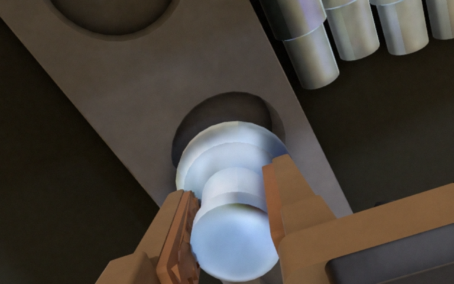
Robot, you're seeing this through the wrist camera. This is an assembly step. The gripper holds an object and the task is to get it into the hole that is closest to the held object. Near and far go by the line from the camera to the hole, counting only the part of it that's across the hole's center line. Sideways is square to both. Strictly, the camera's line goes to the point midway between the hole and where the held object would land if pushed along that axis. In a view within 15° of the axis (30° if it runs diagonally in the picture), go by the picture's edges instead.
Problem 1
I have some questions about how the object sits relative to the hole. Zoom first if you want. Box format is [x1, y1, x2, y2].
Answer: [80, 20, 320, 260]
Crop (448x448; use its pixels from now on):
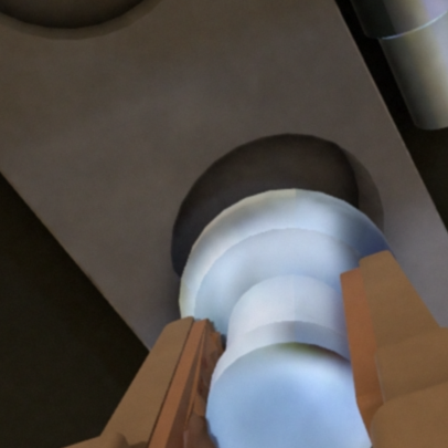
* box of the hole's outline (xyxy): [171, 133, 383, 338]
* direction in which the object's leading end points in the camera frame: [0.02, -0.34, 0.94]
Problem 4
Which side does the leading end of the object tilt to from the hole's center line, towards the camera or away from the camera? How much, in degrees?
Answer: away, 12.4 degrees
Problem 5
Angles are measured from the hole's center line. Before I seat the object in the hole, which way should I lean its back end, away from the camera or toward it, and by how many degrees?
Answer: Away from the camera, by 12.4 degrees.
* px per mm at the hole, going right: 6.2
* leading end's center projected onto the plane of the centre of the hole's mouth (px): (275, 270)
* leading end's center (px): (291, 293)
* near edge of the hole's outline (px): (221, 155)
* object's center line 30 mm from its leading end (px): (292, 403)
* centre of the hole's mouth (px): (281, 241)
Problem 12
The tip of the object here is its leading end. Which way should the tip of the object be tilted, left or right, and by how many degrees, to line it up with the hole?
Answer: Left, 13.3 degrees
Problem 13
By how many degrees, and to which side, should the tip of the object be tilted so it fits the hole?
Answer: 13.3° to the left
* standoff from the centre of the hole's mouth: 0.83 cm
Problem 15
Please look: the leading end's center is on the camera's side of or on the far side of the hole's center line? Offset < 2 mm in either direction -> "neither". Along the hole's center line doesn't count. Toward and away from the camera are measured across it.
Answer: far side
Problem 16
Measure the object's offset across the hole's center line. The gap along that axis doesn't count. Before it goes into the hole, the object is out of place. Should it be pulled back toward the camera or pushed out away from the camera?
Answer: Pulled back
